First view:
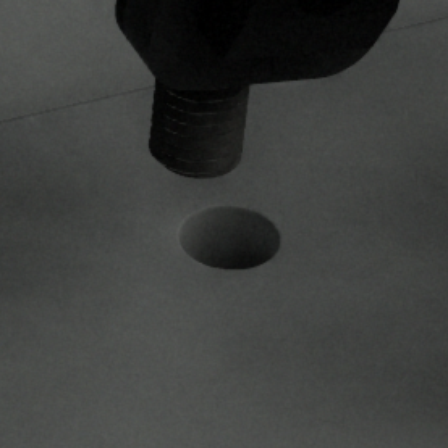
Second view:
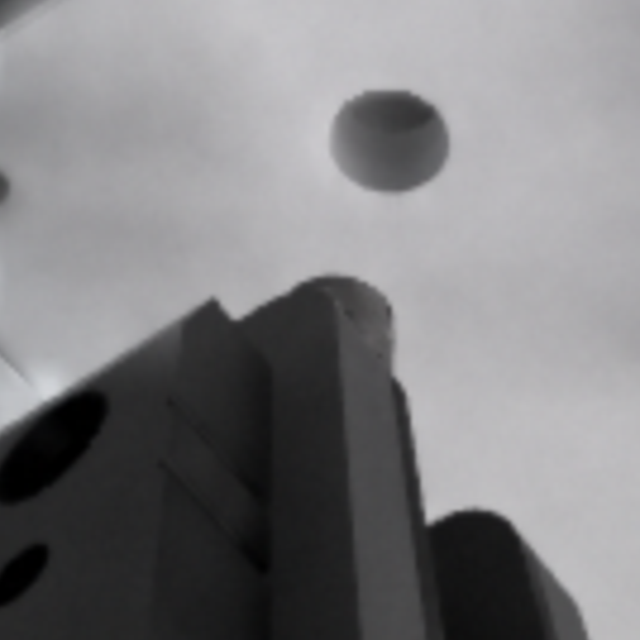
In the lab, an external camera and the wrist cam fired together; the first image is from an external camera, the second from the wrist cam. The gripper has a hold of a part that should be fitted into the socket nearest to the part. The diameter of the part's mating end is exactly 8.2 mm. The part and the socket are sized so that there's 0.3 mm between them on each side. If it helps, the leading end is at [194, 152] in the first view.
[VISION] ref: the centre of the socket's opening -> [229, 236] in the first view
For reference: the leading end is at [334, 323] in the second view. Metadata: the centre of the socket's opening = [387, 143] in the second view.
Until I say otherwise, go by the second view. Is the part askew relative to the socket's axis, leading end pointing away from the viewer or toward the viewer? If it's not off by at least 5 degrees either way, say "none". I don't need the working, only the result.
none
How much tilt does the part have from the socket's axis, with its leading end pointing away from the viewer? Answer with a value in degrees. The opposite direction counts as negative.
2
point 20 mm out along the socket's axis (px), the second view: [373, 310]
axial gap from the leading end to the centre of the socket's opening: 13.8 mm
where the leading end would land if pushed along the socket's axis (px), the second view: [348, 209]
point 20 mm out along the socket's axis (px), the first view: [243, 59]
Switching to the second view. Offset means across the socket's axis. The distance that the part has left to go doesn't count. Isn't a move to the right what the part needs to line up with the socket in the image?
Yes
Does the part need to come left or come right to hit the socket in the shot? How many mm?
Right, 2.4 mm
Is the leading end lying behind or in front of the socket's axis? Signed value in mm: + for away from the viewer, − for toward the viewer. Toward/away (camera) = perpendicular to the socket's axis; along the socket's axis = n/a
6.4
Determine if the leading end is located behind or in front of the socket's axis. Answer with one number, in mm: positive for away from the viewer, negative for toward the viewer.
6.4
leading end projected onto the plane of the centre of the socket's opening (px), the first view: [185, 274]
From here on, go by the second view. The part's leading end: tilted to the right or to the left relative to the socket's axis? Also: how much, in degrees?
left, 1 degree
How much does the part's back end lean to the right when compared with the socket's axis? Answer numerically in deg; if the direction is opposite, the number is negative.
1
